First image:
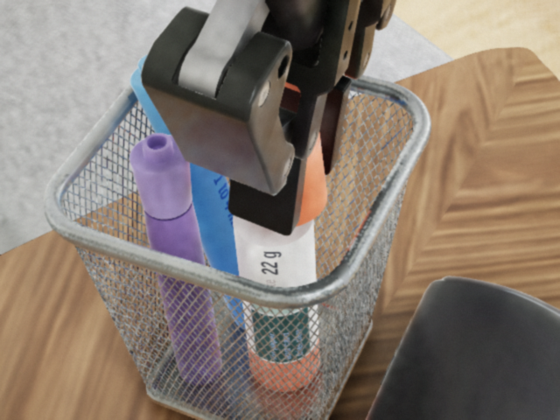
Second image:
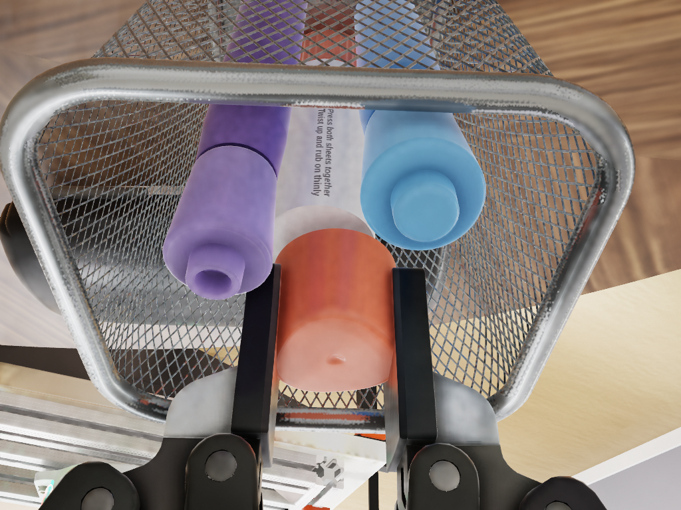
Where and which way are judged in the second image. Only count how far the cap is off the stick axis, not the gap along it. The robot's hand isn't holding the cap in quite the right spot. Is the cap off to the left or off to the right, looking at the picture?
It's off to the right.

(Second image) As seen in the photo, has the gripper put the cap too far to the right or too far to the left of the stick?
It has put it too far to the right.

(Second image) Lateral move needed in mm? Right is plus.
-4 mm

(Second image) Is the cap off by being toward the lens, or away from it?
Away from the lens, 3 mm.

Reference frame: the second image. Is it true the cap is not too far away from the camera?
No

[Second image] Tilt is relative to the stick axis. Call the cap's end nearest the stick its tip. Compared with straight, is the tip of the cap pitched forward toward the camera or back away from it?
The tip is pitched back away from the camera.
